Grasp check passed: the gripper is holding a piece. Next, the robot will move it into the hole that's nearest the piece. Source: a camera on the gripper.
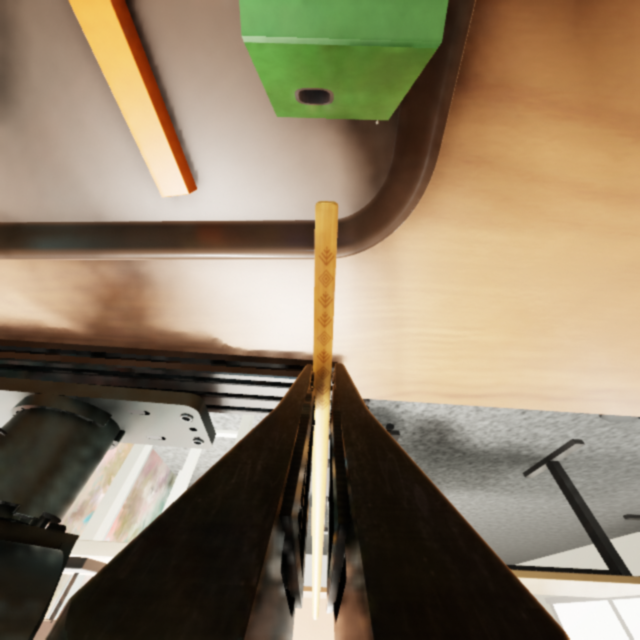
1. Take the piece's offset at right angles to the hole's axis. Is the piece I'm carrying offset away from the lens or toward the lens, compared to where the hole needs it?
It's offset away from the lens.
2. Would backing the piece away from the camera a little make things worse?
Yes
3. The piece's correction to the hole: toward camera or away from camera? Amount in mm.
Toward camera, 4.1 mm.
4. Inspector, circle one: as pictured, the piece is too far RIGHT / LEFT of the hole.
Right
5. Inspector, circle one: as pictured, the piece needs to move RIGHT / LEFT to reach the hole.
Left
